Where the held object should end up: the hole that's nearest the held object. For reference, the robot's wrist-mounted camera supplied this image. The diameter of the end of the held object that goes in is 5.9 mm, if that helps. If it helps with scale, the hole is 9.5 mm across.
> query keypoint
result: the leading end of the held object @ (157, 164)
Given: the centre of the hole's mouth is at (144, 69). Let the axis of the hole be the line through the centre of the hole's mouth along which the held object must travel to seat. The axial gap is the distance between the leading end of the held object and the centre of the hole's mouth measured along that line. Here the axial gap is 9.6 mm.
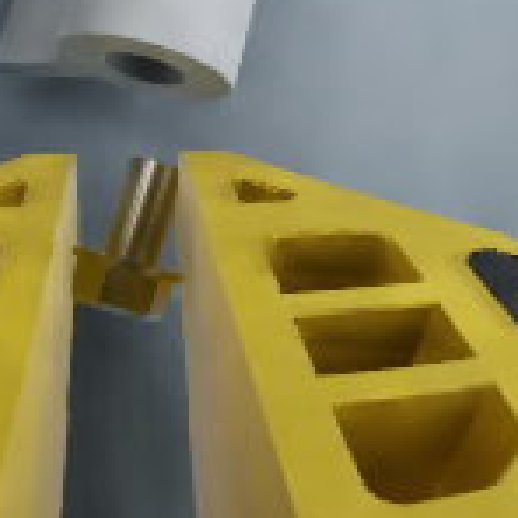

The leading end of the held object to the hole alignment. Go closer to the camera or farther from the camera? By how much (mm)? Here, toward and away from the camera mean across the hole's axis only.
closer, 1.7 mm

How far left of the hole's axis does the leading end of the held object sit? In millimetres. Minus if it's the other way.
-4.2

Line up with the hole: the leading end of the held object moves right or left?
left
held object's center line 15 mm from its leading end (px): (119, 295)
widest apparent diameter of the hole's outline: 86 px
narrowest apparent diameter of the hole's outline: 24 px
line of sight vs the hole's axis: 73.9°
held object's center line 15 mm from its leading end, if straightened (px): (119, 295)
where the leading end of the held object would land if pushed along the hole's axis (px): (179, 83)
